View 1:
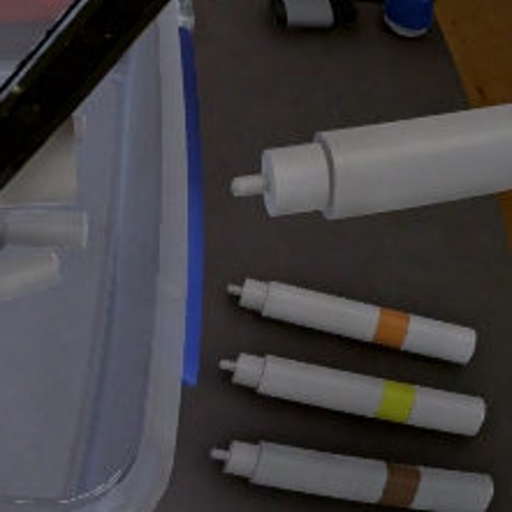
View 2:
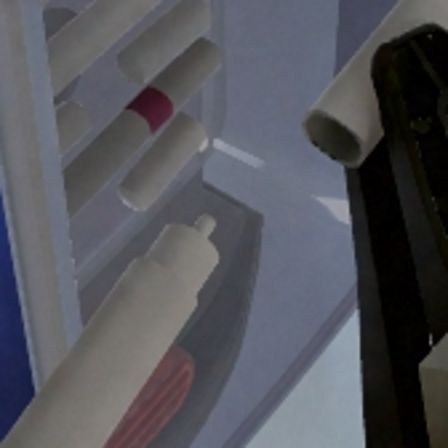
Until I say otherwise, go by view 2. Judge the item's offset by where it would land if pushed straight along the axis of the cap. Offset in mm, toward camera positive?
-2.7 mm
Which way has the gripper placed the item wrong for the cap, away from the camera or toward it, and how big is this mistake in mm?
Away from the camera, 2.7 mm.
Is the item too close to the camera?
No.
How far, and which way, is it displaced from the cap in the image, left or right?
7.6 mm left
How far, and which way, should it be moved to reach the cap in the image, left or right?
7.6 mm right
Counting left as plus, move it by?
-7.6 mm
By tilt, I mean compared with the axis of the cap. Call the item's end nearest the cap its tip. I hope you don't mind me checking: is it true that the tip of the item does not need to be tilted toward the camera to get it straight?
No
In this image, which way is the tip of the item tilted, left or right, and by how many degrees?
Left, 4.3 degrees
